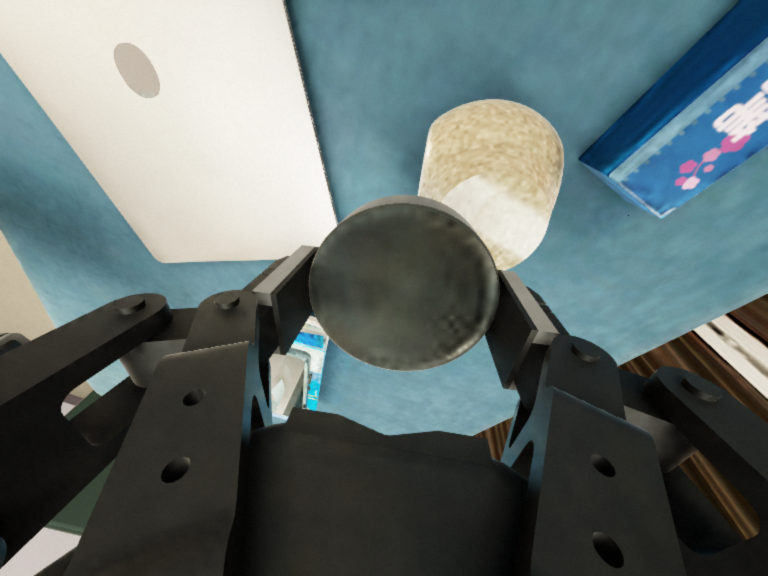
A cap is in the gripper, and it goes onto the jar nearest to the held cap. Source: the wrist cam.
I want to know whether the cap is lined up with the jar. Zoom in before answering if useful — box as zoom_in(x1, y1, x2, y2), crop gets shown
zoom_in(150, 10, 580, 440)
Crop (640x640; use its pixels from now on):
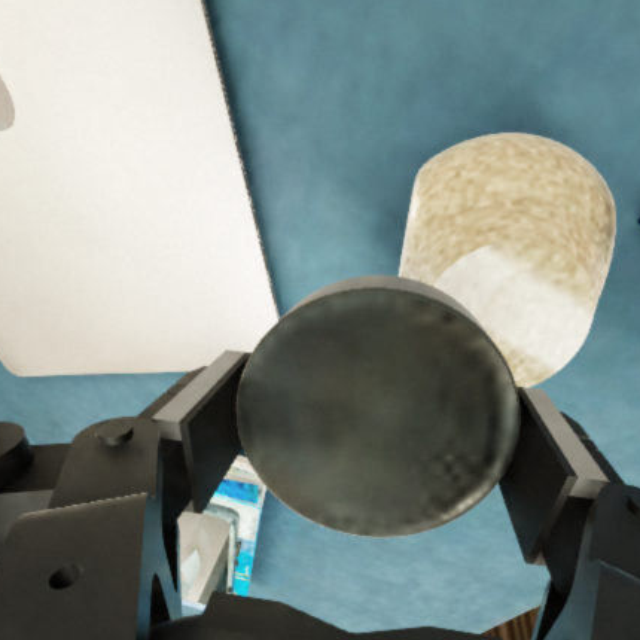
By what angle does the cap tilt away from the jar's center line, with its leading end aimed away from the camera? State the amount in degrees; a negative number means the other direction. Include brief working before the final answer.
If it were straight, the cap would be seen about 36° from end-on
It's seen about 26° from end-on
Its tail end leans 36 - 26 = 10° towards the camera, so its leading end points away from the camera
Answer: 10
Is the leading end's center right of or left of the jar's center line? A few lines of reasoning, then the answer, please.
Leading end at [375, 400], jar at [501, 327]
Gap along the axis ≈ 37.4 mm
Pushed straight on, it lands at [384, 338]
Its miss has a component of 116.7 px left
Scale that way ≈ 3.05 px/mm
Offset = 116.7 / 3.05 = 38.3 mm
Answer: left
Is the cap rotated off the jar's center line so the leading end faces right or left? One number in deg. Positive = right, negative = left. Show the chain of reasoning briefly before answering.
Leading end at [375, 400]
10 mm back along its center line: [374, 418]
If it were straight, that would be at [372, 423]
The difference has a component of 2.8 px right
At about 3.89 px/mm, that's 2.8 / 3.89 = 0.7 mm
Its tail end leans asin(0.7 / 10) = 4° that way, so its leading end points left
Answer: -4
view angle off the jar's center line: 28 degrees
